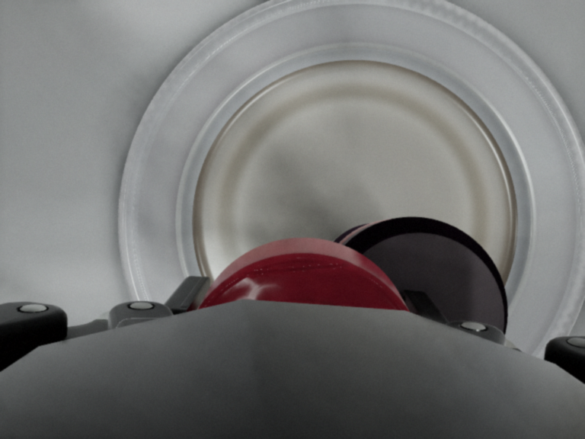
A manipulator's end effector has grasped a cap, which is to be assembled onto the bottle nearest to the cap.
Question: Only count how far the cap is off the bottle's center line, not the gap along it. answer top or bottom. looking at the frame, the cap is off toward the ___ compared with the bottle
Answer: bottom
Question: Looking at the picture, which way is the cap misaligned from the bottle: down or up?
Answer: Down
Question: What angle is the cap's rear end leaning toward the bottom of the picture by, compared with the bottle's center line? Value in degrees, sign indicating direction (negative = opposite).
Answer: 7
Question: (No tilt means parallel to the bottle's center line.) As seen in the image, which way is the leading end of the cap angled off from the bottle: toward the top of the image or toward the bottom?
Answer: top
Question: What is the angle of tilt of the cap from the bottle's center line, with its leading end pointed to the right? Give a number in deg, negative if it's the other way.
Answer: -1
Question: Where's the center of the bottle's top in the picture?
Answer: [419, 317]
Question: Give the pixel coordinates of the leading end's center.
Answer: [302, 345]
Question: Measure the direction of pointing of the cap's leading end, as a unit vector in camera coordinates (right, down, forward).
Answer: [0.02, -0.11, 0.99]
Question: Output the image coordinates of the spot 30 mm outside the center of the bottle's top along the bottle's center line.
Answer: [443, 336]
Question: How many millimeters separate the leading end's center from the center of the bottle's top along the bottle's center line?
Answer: Can't tell exactly when looking along the axis: roughly 1 to 20 mm. A look from the side would help.
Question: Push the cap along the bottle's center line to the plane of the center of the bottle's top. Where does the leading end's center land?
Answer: [303, 334]
